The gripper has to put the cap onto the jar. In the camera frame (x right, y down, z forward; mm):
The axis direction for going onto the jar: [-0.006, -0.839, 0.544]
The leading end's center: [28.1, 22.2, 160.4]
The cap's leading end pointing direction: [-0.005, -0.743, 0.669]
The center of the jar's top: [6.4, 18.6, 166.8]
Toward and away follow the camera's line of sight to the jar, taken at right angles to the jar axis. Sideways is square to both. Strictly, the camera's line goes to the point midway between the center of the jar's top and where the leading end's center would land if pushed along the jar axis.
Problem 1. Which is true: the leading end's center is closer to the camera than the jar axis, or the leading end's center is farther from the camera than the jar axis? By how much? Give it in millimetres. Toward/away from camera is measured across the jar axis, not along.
0.8 mm closer
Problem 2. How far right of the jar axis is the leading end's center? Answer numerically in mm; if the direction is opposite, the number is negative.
22.0
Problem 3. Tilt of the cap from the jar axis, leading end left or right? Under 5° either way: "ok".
ok
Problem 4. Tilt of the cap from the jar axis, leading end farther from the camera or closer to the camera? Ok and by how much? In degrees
9.0° farther
